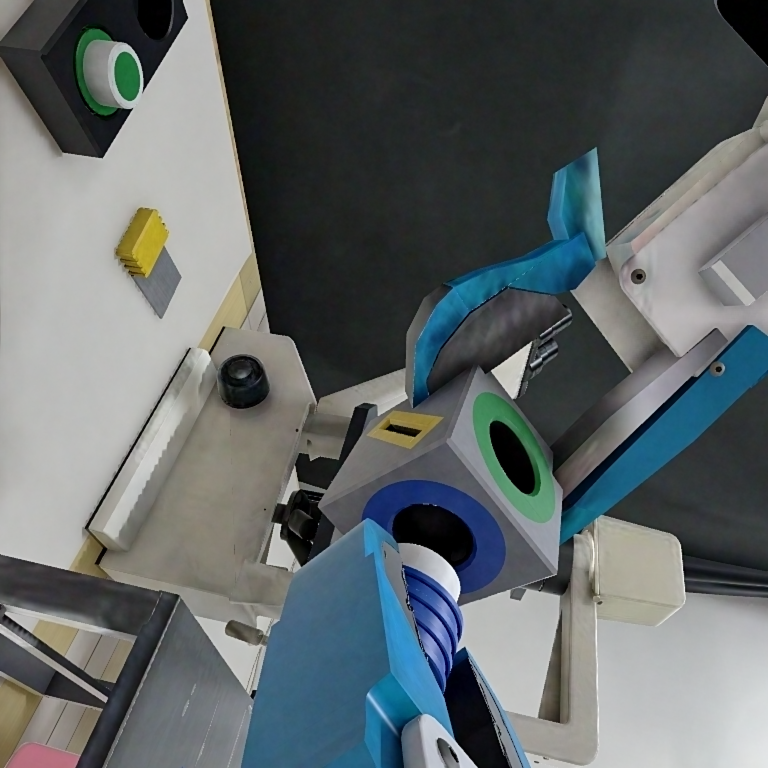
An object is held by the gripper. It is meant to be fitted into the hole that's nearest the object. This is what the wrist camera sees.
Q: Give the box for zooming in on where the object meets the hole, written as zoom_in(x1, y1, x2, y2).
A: zoom_in(340, 420, 530, 610)
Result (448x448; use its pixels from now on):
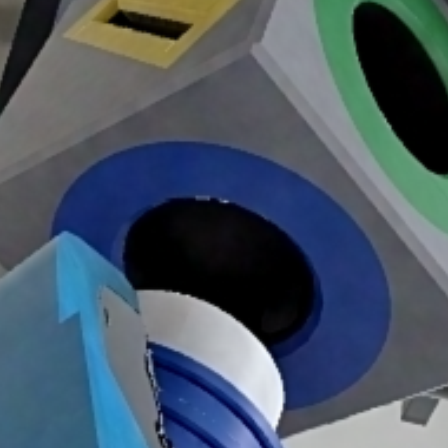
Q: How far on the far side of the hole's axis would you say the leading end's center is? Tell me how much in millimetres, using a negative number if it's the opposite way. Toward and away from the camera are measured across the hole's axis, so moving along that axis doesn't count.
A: -0.3
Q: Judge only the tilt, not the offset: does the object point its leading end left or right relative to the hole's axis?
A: right
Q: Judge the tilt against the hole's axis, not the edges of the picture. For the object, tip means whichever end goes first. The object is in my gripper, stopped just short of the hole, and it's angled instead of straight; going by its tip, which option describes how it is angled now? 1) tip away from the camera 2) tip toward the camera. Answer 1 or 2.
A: 2
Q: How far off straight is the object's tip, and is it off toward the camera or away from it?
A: 2.1°, toward the camera
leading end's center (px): x=184, y=365
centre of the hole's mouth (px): x=214, y=283
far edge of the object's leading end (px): x=163, y=428
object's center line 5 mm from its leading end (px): x=173, y=390
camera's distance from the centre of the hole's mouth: 23.4 cm
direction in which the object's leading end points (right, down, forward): [0.37, -0.47, 0.80]
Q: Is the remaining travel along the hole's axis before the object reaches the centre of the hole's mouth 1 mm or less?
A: no
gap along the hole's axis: 19.0 mm
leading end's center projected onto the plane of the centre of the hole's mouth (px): x=213, y=281
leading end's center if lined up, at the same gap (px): x=185, y=367
